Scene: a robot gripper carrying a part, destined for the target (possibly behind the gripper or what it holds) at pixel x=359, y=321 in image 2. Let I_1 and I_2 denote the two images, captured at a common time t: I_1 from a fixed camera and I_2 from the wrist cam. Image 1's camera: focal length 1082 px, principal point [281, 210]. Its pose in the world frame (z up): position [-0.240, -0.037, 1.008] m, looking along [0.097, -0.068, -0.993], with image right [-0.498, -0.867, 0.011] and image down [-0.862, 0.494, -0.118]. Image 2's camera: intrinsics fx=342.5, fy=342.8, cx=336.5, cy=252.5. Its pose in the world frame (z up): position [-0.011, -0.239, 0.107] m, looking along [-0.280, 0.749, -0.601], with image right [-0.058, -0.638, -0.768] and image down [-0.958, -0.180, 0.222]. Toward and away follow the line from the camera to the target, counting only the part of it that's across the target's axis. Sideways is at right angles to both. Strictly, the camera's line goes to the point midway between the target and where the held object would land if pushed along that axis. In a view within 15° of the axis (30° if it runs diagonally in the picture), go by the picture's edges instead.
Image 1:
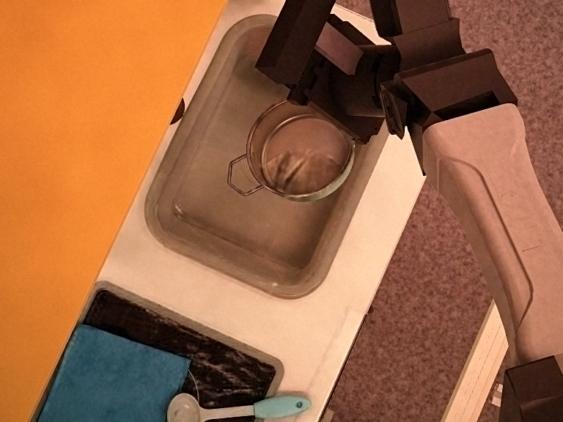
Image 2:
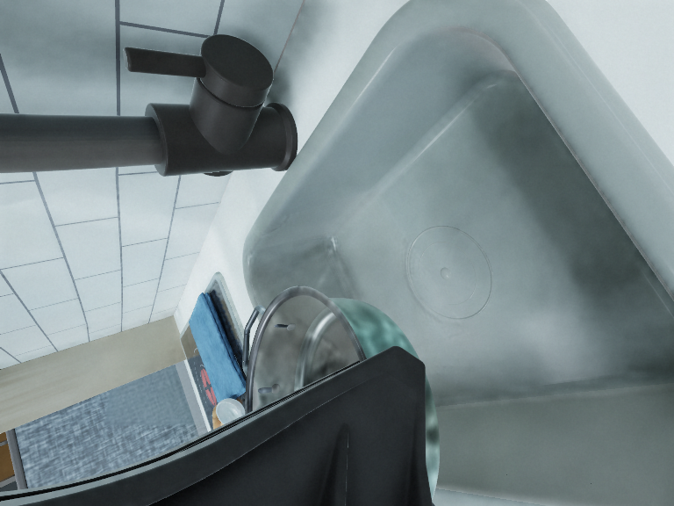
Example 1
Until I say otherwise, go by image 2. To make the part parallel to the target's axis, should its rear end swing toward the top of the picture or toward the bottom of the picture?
down
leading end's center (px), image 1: [307, 157]
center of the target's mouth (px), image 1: [273, 152]
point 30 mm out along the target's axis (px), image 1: [273, 146]
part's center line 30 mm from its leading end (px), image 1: [299, 145]
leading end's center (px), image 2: [357, 408]
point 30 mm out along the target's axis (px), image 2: [309, 345]
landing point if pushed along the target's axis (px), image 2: [395, 382]
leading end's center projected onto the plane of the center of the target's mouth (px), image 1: [306, 161]
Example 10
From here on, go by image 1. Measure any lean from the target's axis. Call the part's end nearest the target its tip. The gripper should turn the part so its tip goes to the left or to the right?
So the tip goes to the left.
